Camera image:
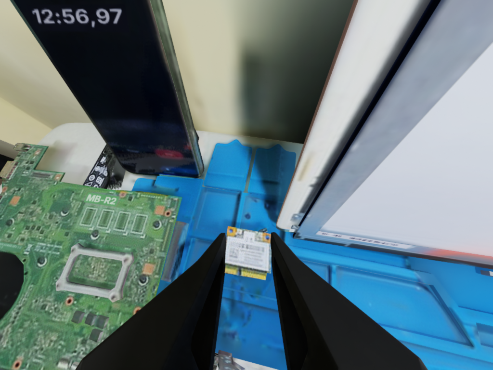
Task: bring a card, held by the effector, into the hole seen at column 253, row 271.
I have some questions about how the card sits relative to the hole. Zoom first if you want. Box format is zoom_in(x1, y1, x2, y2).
zoom_in(110, 80, 400, 370)
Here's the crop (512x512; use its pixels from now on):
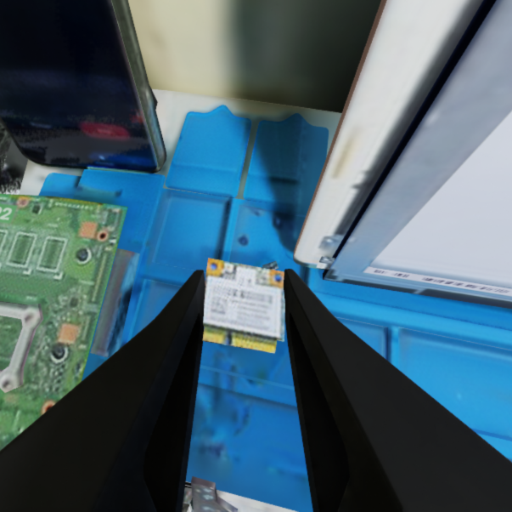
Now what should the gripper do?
Tilt the card's tail end 3° left and 14° down in the image, pivoting on its leading end. Move the card 3 mm right and 15 mm down in the image. Then push it straight in.
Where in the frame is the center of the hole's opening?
(253, 338)
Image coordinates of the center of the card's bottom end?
(242, 303)
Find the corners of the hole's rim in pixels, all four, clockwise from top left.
(144, 278), (388, 327), (387, 412), (124, 350)
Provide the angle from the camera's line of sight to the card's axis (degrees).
11°
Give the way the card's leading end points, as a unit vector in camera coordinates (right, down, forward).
[0.02, 0.55, 0.83]
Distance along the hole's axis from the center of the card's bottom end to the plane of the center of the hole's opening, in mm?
Can't tell exactly when looking along the axis: probably 11 to 26 mm. A look from the side would settle it.
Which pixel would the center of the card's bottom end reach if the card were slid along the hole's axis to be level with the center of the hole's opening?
(246, 301)
